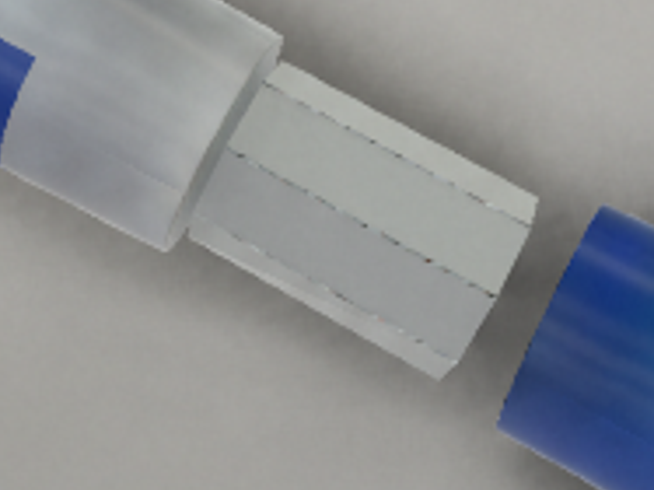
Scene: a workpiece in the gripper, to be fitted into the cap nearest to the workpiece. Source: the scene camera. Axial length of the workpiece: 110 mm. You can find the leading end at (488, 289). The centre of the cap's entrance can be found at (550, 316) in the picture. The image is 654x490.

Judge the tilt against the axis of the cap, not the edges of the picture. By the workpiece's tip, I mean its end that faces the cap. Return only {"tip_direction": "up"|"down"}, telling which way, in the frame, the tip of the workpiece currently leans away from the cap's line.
{"tip_direction": "down"}
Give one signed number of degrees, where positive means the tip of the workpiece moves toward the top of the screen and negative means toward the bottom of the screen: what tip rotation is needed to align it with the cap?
2
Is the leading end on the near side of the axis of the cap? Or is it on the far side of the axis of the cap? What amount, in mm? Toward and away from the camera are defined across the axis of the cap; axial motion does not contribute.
Unclear from this view: somewhere between 6.0 mm to the near side and 13.0 mm to the far side. A closer look or another angle would help.
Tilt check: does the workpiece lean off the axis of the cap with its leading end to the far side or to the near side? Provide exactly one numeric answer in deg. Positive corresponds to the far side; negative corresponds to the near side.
11
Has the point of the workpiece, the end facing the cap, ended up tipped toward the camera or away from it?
Away from it
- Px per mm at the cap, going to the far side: 0.8
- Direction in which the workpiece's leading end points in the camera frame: [0.86, 0.47, -0.20]
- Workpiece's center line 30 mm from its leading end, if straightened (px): (90, 89)
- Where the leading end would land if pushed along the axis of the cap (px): (547, 318)
